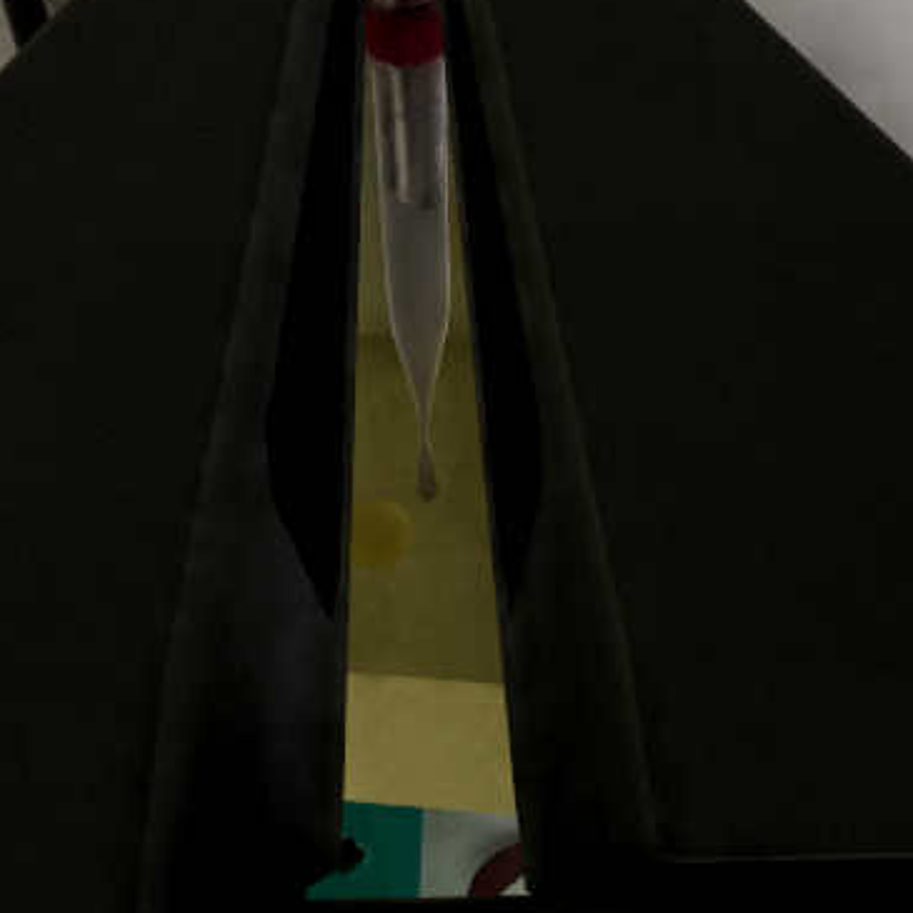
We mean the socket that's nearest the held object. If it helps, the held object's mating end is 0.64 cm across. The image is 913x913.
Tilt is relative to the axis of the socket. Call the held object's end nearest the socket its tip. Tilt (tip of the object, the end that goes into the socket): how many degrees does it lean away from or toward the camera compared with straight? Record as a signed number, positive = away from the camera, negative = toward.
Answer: -6.8°

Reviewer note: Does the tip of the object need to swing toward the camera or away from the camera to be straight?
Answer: The tip needs to swing 6.8° away from the camera.

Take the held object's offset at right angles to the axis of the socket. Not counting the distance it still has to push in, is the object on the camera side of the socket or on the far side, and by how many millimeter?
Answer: On the far side, 2.6 mm.

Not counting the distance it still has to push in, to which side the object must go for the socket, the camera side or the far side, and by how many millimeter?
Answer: To the camera side, 2.6 mm.

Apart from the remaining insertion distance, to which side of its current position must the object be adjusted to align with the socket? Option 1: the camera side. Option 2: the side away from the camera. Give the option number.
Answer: 1

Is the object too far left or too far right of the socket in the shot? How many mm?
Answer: Right, 6.5 mm

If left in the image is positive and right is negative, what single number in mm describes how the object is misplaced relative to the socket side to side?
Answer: -6.5 mm
